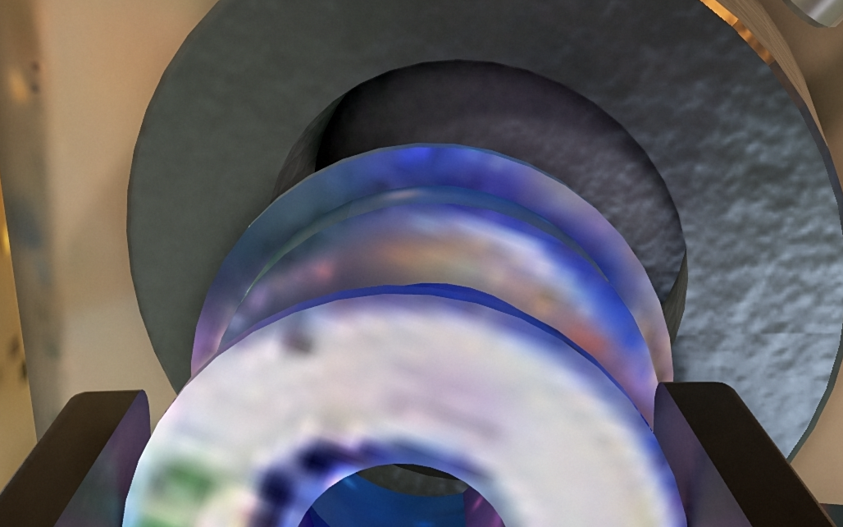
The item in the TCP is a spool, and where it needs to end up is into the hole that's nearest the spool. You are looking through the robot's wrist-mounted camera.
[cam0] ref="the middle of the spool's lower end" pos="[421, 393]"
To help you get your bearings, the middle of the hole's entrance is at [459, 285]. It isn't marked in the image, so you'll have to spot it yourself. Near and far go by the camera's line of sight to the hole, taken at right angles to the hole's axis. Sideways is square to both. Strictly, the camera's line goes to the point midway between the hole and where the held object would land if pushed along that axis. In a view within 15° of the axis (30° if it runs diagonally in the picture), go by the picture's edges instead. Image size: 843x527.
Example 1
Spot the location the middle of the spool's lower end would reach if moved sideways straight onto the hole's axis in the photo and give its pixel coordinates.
[426, 355]
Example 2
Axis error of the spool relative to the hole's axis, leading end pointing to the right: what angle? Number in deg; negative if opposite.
-7
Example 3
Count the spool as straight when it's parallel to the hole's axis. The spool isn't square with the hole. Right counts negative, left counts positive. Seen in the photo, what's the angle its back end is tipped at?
-7°
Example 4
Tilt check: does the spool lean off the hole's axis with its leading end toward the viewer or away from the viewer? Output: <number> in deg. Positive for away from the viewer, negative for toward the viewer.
16
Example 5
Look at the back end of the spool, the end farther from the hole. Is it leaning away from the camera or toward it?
Toward it
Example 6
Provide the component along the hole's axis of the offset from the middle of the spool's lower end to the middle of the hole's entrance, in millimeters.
19.4 mm
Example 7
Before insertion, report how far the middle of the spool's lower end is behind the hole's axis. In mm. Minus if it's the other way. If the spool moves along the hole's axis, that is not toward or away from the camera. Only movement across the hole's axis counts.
4.9
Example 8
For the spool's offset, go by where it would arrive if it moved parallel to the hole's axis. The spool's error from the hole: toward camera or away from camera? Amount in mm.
Away from camera, 4.9 mm.
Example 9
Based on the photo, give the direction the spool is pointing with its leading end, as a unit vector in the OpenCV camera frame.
[0.04, -0.14, 0.99]
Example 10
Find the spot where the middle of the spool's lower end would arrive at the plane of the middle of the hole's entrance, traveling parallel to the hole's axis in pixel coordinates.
[454, 320]
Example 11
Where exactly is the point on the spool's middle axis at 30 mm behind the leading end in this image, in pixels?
[418, 500]
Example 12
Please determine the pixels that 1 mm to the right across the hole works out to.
7.7
